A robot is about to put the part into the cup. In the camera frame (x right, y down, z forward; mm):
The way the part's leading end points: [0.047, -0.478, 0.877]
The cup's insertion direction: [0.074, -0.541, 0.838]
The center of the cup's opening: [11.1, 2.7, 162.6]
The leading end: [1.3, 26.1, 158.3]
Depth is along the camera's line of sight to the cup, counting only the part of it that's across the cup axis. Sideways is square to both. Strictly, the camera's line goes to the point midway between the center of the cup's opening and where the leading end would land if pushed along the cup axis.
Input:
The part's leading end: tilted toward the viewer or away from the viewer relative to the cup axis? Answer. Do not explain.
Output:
Away
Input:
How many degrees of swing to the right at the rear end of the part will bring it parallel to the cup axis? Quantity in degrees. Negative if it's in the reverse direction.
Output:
-1
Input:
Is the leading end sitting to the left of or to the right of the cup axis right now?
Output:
Left
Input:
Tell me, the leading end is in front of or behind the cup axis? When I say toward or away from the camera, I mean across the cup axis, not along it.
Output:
Behind
